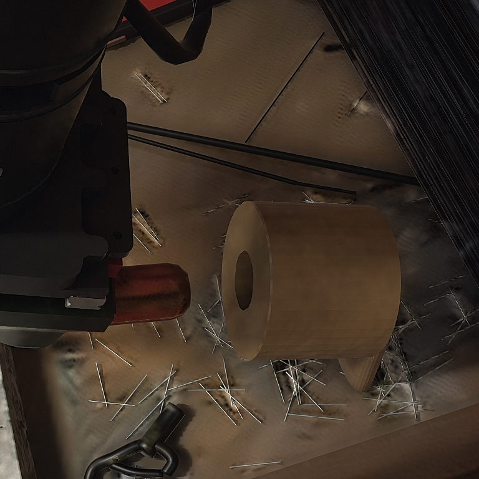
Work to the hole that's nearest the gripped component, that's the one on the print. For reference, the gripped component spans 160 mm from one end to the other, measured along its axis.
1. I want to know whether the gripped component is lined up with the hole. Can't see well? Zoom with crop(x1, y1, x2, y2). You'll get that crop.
crop(90, 160, 330, 400)
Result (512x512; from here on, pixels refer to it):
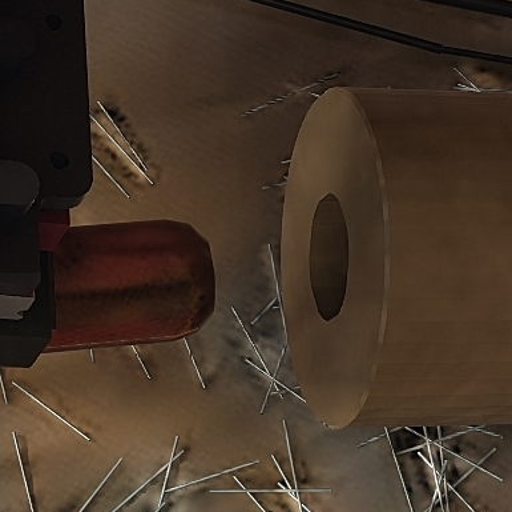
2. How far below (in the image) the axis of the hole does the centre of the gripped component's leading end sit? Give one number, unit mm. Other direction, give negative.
+3.3
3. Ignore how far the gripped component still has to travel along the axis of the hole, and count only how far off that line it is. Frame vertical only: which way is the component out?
Toward the bottom
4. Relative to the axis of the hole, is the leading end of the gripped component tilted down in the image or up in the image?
up
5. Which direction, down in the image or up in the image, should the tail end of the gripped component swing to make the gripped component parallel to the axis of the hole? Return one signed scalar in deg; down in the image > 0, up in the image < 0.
-5
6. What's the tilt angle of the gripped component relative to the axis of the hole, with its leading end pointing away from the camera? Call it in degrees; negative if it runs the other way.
-9
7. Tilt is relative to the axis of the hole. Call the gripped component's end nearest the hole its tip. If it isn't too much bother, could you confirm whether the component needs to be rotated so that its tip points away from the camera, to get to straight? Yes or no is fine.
Yes
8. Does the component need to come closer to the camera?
Yes.
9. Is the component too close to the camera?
No.
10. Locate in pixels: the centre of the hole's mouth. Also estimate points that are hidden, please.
x=328, y=257
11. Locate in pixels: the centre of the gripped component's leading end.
x=215, y=276
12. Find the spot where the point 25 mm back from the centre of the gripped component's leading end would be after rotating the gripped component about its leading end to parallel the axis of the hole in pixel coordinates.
x=69, y=276
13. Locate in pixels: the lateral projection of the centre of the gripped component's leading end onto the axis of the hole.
x=228, y=256
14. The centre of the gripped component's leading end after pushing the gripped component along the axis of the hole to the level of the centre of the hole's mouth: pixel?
x=313, y=276
